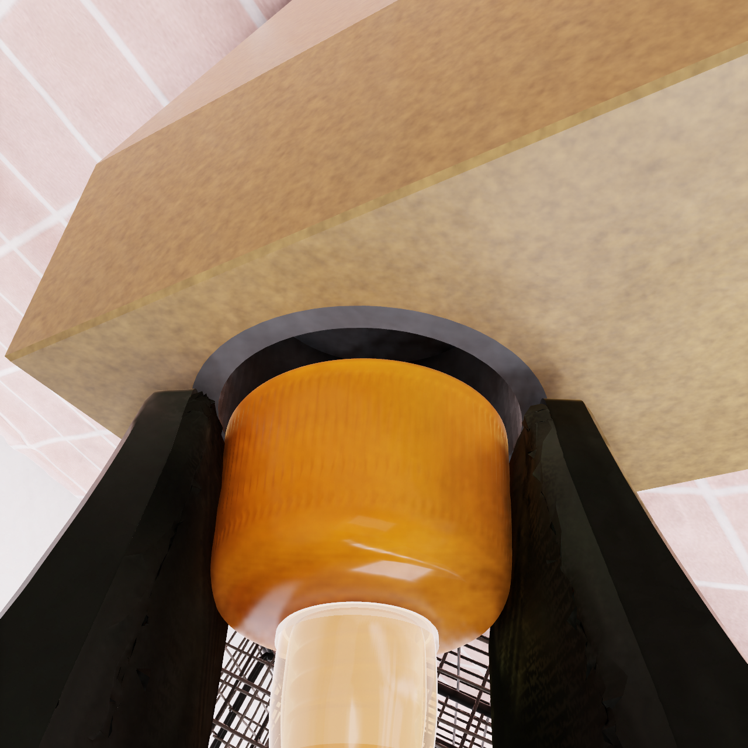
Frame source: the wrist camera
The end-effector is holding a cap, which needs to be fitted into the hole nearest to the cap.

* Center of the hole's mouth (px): x=369, y=429
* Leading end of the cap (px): x=367, y=444
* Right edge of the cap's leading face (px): x=504, y=452
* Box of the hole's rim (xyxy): [218, 327, 521, 502]
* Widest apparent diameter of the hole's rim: 303 px
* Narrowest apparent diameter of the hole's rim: 173 px
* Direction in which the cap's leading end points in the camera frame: [0.04, -0.75, 0.66]
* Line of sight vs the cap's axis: 54°
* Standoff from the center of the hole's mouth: 4.4 mm
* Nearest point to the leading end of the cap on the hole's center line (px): x=367, y=459
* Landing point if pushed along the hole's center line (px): x=368, y=413
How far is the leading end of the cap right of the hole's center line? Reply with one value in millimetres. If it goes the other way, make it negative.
-0.2
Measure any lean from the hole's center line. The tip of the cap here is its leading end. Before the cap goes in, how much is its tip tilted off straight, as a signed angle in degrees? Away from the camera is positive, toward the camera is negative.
+3°
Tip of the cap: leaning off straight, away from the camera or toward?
Away
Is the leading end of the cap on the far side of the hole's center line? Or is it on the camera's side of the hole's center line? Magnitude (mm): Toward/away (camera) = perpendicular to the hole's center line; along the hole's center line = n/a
Camera's side, 3.4 mm
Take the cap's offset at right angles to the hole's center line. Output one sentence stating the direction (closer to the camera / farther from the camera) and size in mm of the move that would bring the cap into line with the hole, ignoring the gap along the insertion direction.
Move it 3.4 mm farther from the camera.
